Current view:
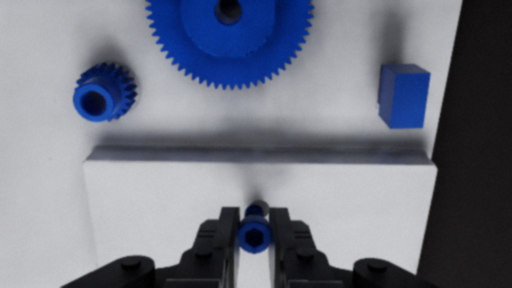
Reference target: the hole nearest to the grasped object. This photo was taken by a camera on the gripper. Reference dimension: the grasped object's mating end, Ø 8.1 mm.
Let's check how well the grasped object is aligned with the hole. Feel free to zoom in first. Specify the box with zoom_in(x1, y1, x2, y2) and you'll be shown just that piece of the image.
zoom_in(210, 180, 310, 280)
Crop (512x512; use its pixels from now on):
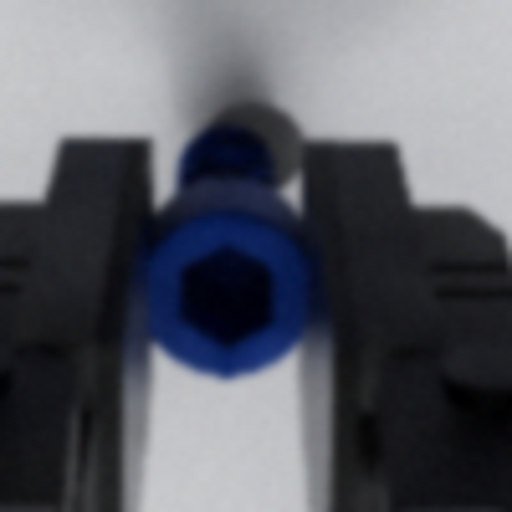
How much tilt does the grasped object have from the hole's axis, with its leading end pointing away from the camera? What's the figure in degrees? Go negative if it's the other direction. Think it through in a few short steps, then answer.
If it were straight, the grasped object would be seen about 32° from end-on
It's seen about 19° from end-on
Its rear end leans 32 - 19 = 13° nearer to the camera, so its leading end points further from the camera
Answer: 13
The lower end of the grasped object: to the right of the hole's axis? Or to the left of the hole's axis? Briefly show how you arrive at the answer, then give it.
Leading end at [225, 169], hole at [253, 150]
Gap along the axis ≈ 3.1 mm
Pushed straight in, it lands at [225, 150]
Its miss has a component of 27.5 px to the left
Scale that way ≈ 11.64 px/mm
Offset = 27.5 / 11.64 = 2.4 mm
Answer: Left
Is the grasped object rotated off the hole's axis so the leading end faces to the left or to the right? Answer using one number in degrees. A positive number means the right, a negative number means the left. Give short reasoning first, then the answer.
Leading end at [225, 169]
20 mm back along its center line: [226, 254]
If it were straight, that would be at [224, 311]
The difference has a component of 2.5 px to the right
At about 13.22 px/mm, that's 2.5 / 13.22 = 0.2 mm
Its rear end leans asin(0.2 / 20) = 1° that way, so its leading end points to the left
Answer: -1
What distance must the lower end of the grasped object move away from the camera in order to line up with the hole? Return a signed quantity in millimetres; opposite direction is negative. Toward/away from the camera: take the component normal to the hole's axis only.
0.0
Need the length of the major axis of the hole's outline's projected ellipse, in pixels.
104 px
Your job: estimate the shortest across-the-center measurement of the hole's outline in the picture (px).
90 px
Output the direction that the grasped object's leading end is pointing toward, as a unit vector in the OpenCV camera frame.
[-0.01, -0.16, 0.99]
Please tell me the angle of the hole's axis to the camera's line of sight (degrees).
32°
